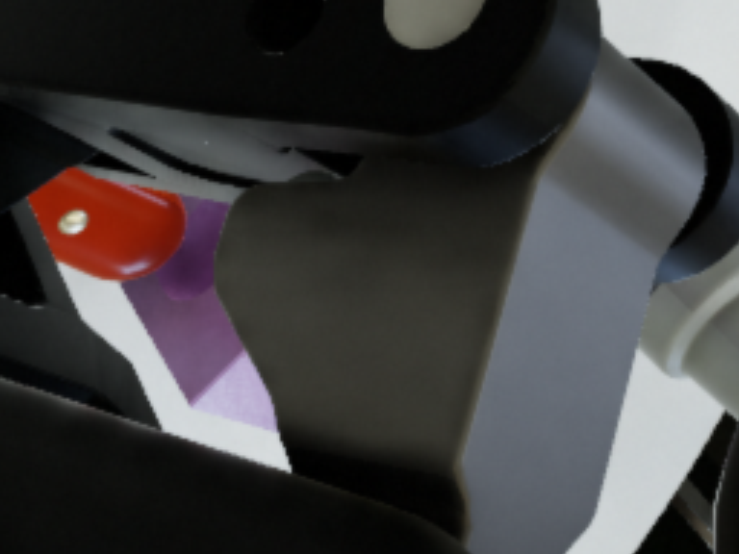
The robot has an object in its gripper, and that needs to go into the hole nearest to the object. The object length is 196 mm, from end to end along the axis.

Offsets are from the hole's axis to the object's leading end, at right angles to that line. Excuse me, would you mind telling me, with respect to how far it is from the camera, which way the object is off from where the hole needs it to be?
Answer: Too far from the camera

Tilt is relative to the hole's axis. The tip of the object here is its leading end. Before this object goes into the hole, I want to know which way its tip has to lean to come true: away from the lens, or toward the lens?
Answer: Away from the lens

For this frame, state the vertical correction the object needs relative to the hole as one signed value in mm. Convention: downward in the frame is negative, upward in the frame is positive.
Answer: +2.8 mm
